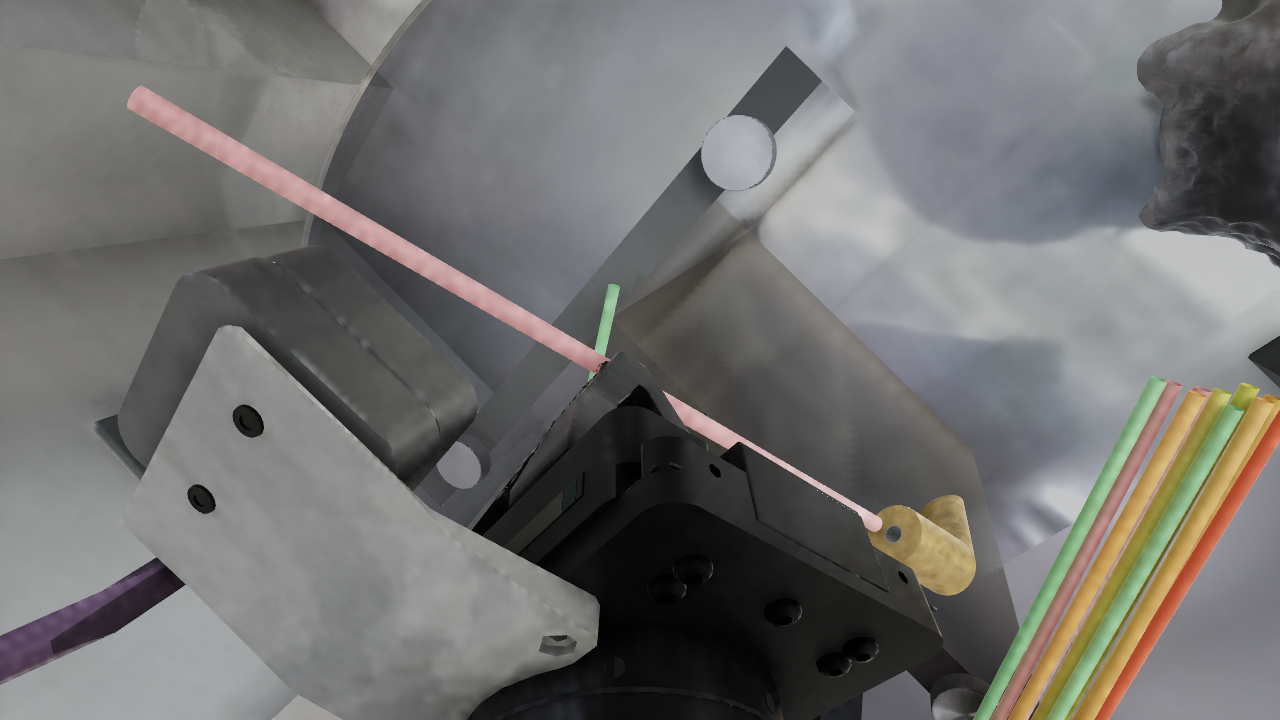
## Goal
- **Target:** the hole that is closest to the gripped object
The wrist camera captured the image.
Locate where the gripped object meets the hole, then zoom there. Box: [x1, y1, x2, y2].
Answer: [830, 500, 930, 600]
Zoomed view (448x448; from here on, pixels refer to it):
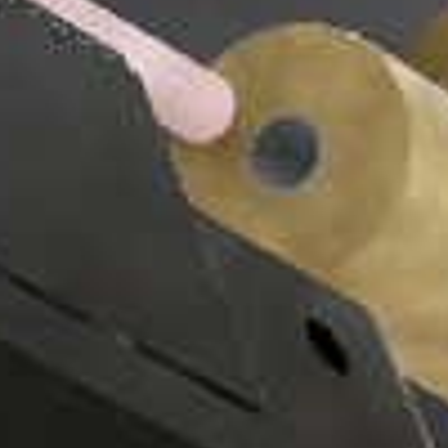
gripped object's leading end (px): (205, 109)
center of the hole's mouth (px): (285, 152)
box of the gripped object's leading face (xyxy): [176, 76, 234, 142]
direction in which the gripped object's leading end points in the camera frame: [0.78, 0.47, 0.41]
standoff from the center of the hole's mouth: 12 mm
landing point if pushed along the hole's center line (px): (288, 158)
